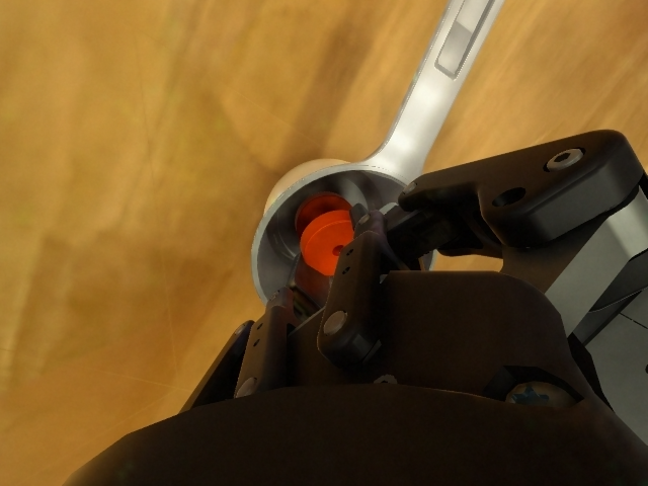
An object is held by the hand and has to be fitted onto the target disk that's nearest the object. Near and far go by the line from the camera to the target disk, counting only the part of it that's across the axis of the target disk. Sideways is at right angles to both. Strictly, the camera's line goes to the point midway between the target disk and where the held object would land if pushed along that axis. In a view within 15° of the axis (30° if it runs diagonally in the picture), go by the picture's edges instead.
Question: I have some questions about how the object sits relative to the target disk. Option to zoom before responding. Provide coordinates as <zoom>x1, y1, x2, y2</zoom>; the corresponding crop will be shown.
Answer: <zoom>260, 150, 410, 300</zoom>
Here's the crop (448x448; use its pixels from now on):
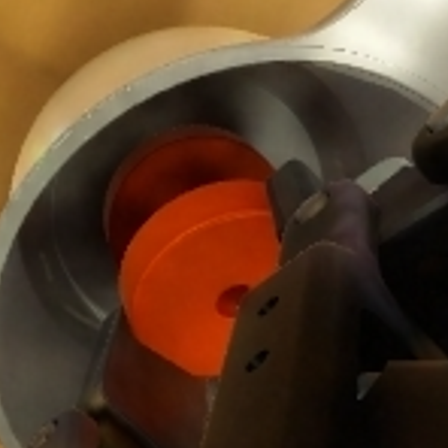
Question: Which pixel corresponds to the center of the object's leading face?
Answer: (219, 265)
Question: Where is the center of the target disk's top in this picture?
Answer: (201, 228)
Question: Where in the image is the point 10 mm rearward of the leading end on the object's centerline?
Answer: (236, 301)
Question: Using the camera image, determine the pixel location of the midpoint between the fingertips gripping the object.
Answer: (236, 281)
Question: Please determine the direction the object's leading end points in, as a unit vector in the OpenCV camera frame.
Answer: [-0.28, -0.62, 0.73]
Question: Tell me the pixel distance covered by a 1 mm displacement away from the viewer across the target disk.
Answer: 4.6
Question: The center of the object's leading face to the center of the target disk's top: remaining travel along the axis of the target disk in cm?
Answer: 1.82 cm
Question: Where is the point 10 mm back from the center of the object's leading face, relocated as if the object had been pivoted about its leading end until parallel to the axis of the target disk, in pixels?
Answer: (232, 288)
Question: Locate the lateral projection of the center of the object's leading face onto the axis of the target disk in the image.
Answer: (222, 263)
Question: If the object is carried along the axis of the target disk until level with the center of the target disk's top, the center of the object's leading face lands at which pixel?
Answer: (198, 229)
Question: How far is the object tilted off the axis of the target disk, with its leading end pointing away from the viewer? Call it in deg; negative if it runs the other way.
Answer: -16
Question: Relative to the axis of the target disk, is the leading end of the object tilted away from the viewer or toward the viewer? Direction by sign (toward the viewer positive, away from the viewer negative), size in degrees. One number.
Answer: 16
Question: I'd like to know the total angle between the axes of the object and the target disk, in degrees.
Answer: 16°
